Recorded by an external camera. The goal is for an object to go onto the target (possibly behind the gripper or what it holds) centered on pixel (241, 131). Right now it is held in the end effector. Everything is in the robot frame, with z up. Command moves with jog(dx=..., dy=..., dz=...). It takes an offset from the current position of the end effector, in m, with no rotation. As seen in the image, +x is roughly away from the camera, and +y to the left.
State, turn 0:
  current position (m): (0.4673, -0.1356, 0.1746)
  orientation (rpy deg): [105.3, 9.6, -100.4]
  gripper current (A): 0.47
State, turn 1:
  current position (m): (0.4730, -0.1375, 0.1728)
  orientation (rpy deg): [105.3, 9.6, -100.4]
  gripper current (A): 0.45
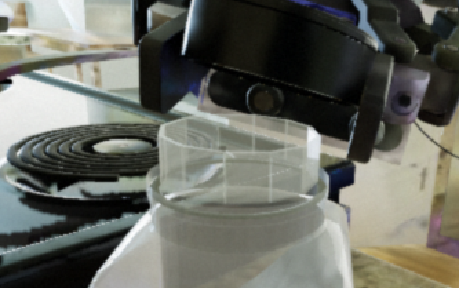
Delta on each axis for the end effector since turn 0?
(0.0057, -0.0019, -0.0018)

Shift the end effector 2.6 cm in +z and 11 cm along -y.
jog(dx=0.0000, dy=-0.1100, dz=0.0260)
